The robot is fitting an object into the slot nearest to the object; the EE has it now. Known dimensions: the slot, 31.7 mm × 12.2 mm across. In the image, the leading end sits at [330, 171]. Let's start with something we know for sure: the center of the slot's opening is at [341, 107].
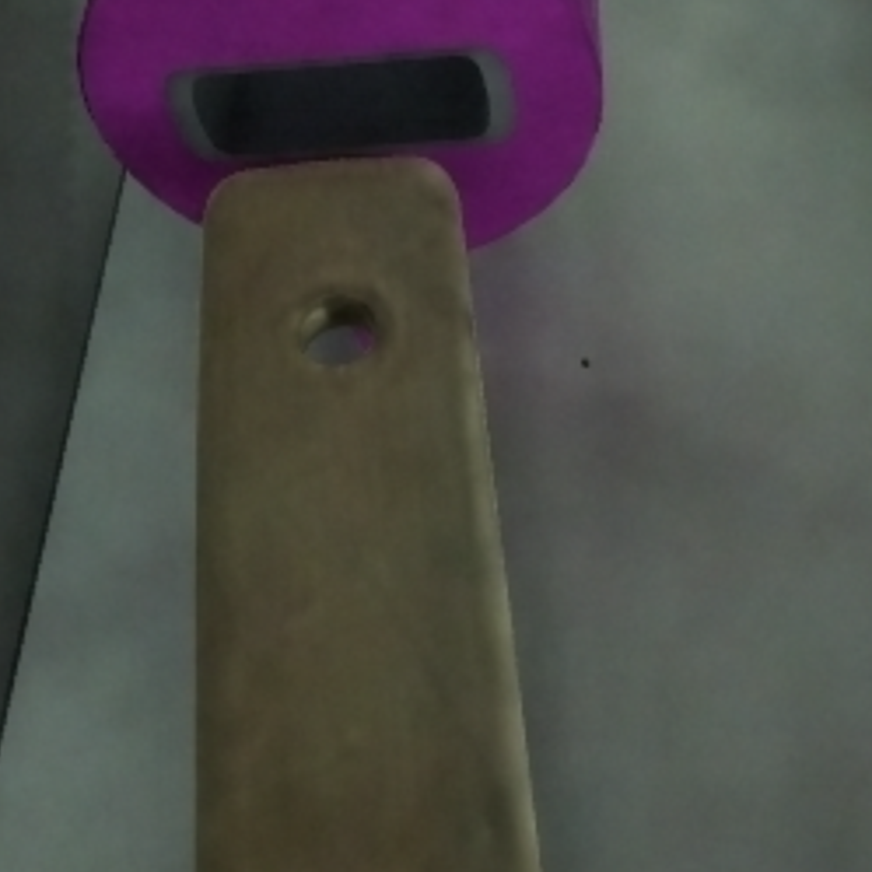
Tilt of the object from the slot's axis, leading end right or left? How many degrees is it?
Left, 8 degrees
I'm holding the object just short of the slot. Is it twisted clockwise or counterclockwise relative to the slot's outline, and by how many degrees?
Clockwise, 7 degrees.
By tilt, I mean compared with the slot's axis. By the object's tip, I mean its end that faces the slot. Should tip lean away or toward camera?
away
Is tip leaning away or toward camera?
toward
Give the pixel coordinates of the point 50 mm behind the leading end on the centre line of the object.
[355, 666]
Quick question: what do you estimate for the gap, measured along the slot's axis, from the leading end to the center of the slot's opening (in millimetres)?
9.2 mm
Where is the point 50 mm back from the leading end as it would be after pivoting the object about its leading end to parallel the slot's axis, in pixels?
[268, 641]
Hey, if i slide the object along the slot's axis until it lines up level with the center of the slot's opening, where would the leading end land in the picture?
[339, 107]
